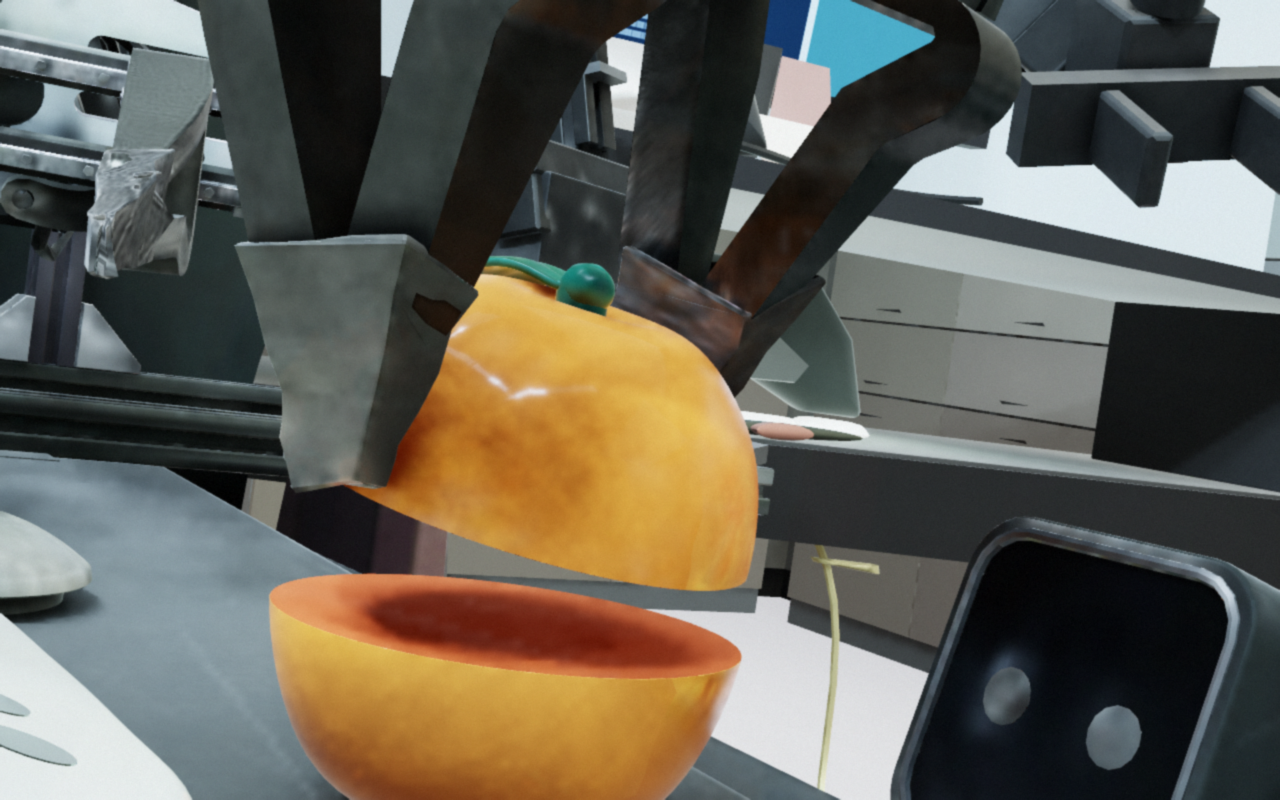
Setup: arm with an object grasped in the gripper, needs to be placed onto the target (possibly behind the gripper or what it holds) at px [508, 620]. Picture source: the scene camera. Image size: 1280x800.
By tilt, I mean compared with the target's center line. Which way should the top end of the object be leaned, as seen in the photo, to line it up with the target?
Left

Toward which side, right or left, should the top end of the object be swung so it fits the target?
left

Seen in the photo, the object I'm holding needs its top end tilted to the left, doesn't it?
Yes

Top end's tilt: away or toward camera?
toward
